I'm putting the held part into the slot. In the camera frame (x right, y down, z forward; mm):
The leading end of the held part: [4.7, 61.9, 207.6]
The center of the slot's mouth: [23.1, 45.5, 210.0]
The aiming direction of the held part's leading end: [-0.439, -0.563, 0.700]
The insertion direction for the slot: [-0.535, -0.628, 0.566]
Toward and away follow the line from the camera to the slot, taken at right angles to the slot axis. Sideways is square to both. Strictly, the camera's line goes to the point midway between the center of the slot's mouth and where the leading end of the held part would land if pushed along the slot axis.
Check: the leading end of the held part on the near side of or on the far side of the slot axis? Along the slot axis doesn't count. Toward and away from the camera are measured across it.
far side
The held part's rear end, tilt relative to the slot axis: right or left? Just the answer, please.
left
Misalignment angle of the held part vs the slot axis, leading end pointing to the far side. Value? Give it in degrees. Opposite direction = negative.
10
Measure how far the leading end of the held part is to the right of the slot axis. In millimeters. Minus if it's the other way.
-25
